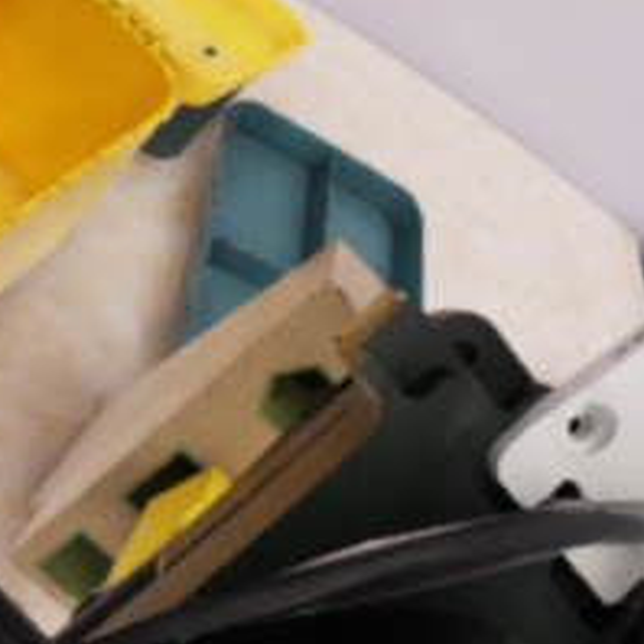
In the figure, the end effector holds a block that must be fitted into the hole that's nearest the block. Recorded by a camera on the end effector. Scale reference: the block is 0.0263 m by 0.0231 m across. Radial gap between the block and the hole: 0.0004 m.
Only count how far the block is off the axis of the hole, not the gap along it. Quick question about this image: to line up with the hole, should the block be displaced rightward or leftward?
It should be displaced leftward.

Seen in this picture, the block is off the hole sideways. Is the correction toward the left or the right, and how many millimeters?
Toward the left, 7.7 mm

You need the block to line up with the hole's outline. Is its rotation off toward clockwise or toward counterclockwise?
It's off toward clockwise.

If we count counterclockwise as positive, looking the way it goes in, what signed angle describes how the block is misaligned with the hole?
-9°

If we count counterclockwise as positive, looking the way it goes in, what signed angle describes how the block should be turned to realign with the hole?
9°
